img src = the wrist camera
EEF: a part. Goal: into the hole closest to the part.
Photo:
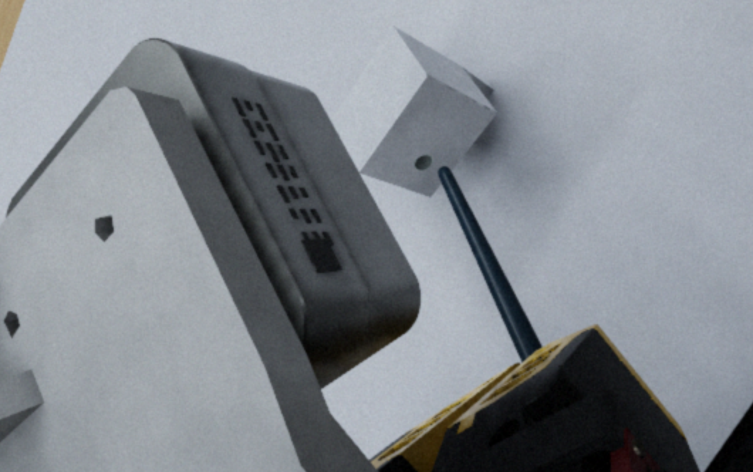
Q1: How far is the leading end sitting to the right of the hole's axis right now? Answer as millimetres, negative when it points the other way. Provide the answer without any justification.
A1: 4

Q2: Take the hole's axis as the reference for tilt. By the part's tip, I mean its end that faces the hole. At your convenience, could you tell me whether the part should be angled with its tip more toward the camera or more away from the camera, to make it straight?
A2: Away

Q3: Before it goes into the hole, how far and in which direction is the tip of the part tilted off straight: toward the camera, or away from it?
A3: 14° toward the camera

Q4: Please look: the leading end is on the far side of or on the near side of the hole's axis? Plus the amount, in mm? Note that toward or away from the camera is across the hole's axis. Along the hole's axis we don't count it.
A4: Near side, 3 mm

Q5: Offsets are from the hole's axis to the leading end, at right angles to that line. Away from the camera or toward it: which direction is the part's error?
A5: Toward the camera.

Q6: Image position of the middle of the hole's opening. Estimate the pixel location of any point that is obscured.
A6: [423, 162]

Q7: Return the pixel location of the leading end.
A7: [442, 168]

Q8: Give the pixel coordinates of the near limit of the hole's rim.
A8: [419, 156]

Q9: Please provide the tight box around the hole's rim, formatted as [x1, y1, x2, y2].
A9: [414, 155, 432, 170]

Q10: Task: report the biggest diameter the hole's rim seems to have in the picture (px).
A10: 18 px

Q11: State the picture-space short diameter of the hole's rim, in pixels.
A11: 13 px

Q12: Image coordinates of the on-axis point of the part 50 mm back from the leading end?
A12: [506, 300]

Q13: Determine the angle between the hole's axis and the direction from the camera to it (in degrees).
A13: 45°

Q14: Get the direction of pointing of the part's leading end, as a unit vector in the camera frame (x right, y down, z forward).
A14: [-0.41, -0.84, 0.36]

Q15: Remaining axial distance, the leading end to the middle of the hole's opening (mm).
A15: 9 mm

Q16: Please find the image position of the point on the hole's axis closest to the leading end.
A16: [433, 179]

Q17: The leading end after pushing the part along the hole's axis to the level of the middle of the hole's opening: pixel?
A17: [431, 151]
